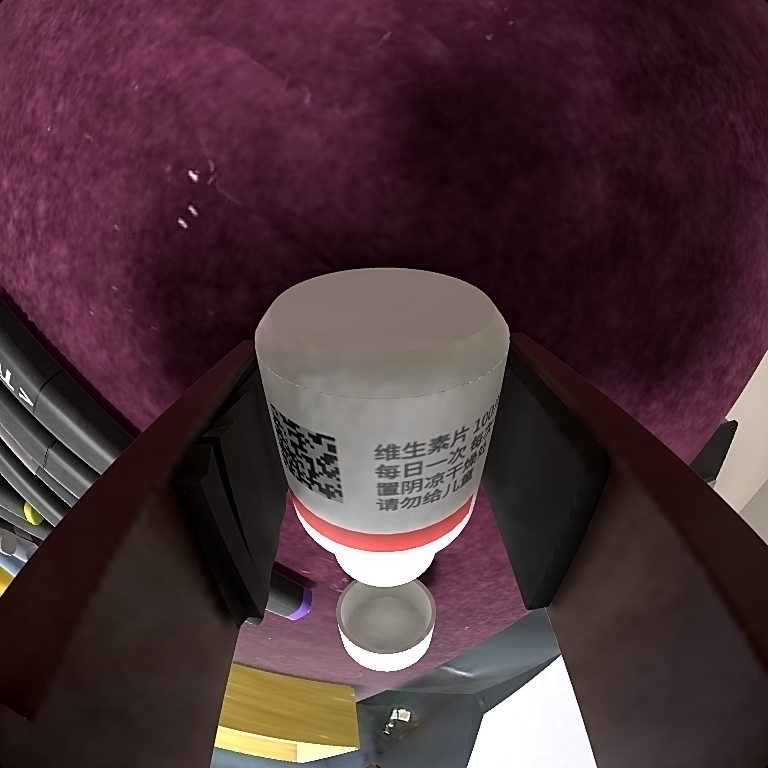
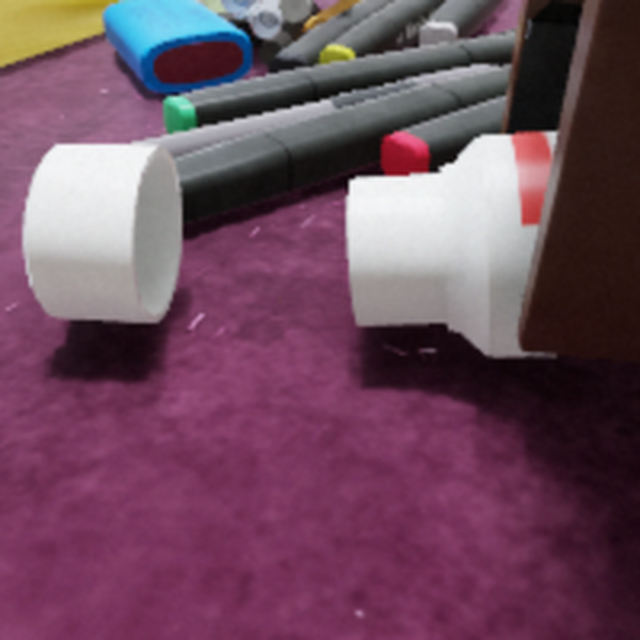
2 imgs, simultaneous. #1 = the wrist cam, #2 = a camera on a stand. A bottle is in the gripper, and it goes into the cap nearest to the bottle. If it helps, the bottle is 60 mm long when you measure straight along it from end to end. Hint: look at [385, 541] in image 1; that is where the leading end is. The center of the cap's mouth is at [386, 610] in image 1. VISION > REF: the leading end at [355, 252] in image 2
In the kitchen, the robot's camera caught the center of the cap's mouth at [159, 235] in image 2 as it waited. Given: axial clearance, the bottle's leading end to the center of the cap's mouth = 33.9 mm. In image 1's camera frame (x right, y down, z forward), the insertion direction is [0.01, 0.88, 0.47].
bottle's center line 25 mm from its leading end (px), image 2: [507, 245]
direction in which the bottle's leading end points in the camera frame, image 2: [-0.99, 0.04, 0.15]

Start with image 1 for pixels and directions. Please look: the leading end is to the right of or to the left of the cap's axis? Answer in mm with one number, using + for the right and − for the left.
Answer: 0.1
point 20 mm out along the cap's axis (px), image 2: [274, 239]
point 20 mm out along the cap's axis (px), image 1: [385, 576]
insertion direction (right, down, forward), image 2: [-0.99, -0.04, 0.10]
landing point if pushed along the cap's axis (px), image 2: [160, 243]
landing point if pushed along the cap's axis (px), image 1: [386, 605]

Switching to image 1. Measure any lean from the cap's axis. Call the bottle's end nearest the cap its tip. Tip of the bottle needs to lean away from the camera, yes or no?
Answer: No

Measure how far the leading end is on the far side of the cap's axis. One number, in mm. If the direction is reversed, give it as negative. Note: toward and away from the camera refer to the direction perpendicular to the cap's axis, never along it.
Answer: 1.7

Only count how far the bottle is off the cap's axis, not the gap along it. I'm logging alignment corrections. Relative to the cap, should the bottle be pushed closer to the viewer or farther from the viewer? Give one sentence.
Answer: It should be pushed closer to the viewer.
